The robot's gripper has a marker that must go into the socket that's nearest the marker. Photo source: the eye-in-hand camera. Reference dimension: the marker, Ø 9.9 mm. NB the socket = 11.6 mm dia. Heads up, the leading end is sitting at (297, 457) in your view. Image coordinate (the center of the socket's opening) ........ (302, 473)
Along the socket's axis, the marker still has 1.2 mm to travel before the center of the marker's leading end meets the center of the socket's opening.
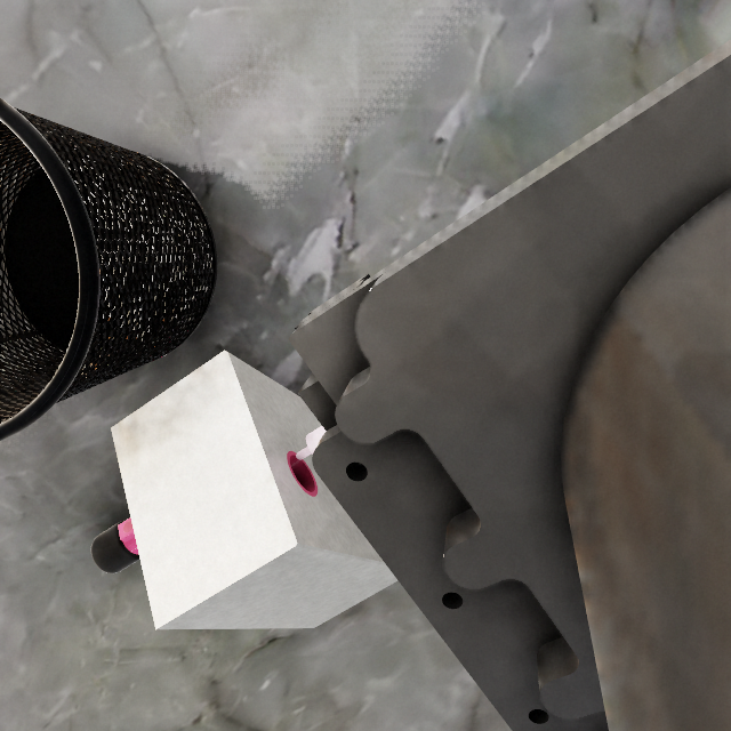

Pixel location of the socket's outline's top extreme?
(291, 455)
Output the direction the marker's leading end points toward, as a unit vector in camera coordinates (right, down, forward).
[-0.82, 0.51, 0.27]
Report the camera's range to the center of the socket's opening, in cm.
17.6 cm
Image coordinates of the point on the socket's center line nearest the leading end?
(306, 471)
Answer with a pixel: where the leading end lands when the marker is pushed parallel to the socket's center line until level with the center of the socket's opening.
(293, 459)
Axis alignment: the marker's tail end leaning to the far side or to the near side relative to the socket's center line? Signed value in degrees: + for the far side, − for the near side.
-5
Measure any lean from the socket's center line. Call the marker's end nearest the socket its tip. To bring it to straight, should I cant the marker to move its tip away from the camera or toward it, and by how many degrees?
Tip toward the camera, 5°
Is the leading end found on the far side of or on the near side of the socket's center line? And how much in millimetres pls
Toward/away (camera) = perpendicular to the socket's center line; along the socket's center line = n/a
1 mm to the near side
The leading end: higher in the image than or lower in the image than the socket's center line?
Higher
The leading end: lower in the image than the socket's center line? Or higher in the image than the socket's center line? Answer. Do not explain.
Higher
